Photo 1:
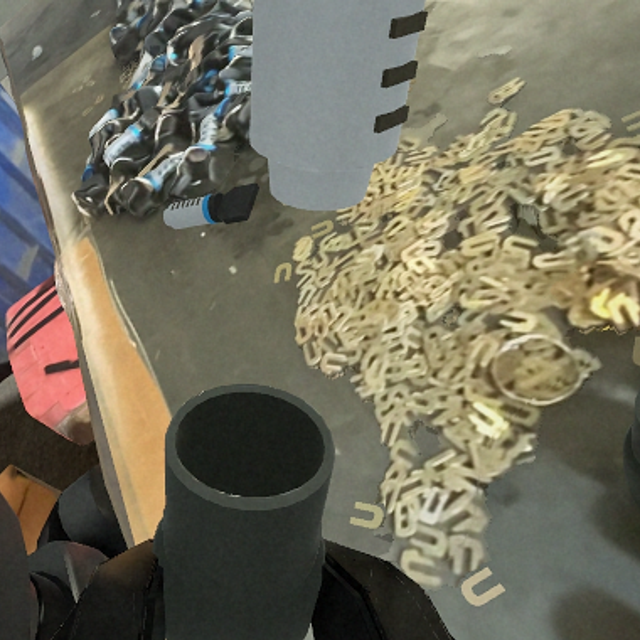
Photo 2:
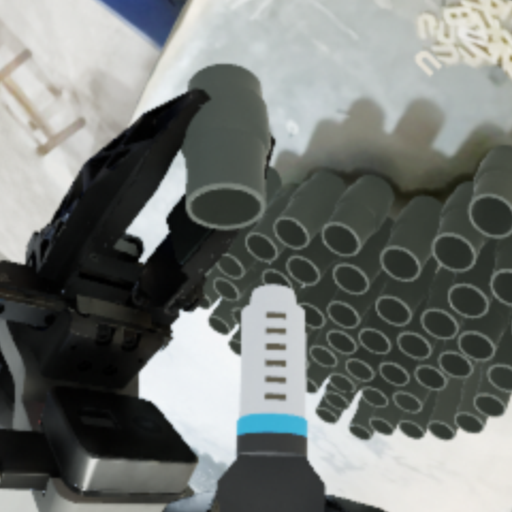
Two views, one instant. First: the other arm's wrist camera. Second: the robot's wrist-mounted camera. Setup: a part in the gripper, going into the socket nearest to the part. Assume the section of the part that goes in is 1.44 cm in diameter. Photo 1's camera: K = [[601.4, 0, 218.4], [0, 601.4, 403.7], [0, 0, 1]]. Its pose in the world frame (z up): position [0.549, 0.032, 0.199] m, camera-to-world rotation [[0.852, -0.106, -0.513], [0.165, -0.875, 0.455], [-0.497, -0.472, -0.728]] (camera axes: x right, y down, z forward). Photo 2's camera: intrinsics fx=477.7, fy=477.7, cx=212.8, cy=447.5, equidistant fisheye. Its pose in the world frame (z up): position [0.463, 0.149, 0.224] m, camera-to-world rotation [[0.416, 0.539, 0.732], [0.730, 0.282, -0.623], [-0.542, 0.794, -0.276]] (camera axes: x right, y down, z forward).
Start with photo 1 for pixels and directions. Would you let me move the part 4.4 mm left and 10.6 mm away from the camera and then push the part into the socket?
No. That move goes the wrong way. Shift the part 4.4 mm left and 10.6 mm towards the camera. Then guide it straight in.
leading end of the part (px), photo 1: (317, 190)
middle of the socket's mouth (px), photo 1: (250, 437)
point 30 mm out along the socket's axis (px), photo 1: (270, 197)
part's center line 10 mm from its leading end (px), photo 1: (328, 85)
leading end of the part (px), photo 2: (273, 294)
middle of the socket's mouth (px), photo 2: (225, 209)
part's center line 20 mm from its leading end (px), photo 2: (273, 375)
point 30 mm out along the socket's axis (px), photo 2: (226, 311)
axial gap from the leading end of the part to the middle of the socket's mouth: 26.8 mm
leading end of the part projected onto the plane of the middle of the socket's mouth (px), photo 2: (268, 202)
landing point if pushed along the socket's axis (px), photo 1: (290, 386)
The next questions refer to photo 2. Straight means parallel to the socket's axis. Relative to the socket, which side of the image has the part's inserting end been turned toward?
Right
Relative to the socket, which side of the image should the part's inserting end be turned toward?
Left
